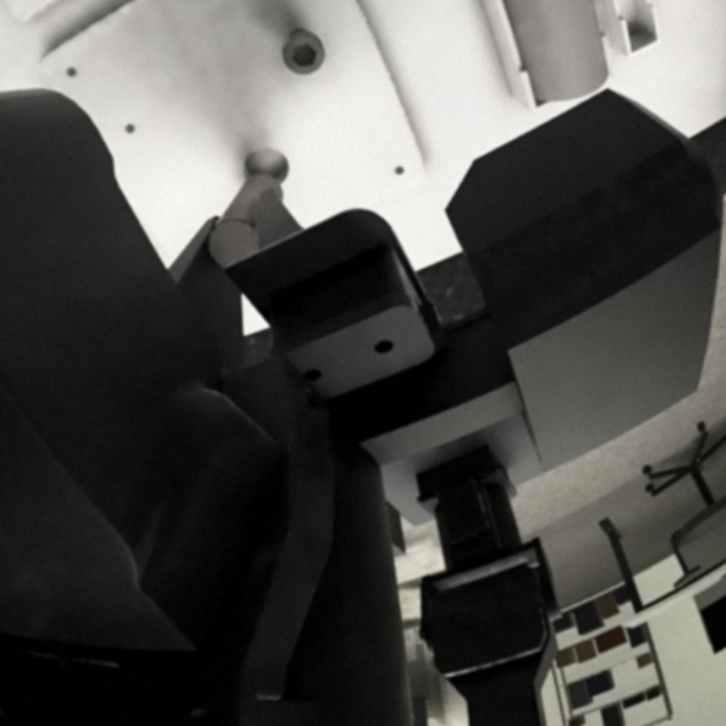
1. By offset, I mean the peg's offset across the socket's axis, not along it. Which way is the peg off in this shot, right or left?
It's off to the left.
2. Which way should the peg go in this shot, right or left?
It should go right.
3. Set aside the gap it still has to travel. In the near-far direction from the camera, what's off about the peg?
It's too far from the camera.
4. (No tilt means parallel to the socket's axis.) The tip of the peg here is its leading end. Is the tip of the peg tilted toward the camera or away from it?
away
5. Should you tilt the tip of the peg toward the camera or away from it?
toward
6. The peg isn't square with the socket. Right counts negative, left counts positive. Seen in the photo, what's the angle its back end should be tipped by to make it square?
-8°
